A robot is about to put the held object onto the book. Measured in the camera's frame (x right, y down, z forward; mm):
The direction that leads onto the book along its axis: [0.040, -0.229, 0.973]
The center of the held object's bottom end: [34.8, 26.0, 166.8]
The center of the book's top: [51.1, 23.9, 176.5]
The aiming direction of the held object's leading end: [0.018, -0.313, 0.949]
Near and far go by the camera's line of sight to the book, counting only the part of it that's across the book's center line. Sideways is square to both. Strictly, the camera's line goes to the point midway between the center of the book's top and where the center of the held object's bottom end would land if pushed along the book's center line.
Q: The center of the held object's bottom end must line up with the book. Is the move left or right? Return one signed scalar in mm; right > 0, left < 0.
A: 14
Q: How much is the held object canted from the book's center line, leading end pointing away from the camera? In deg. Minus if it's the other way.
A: -5
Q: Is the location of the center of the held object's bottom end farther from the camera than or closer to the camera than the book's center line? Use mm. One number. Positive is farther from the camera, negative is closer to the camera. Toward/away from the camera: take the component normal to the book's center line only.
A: -8
